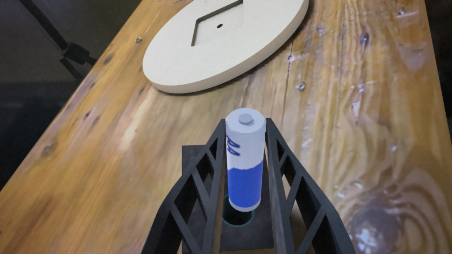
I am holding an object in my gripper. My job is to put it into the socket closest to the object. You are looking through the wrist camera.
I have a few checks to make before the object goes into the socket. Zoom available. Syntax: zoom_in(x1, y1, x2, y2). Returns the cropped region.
zoom_in(180, 114, 320, 254)
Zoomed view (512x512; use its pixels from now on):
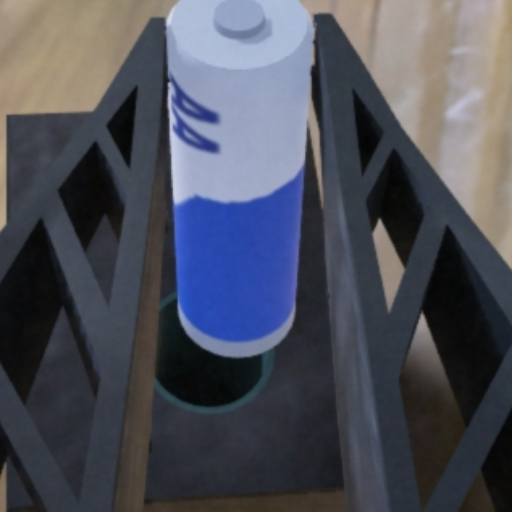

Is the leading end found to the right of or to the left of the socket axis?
right

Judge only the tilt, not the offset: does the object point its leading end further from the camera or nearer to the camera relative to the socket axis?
nearer

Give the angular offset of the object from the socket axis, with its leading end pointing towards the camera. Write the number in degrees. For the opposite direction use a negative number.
9

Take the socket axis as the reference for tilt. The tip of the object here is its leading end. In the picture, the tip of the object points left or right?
right

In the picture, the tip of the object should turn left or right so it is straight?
left
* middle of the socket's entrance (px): (207, 347)
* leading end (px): (236, 311)
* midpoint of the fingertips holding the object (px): (242, 58)
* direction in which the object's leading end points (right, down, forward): [0.03, 0.72, 0.69]
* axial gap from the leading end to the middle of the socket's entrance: 12.2 mm
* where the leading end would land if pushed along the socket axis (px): (227, 349)
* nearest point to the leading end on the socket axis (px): (214, 309)
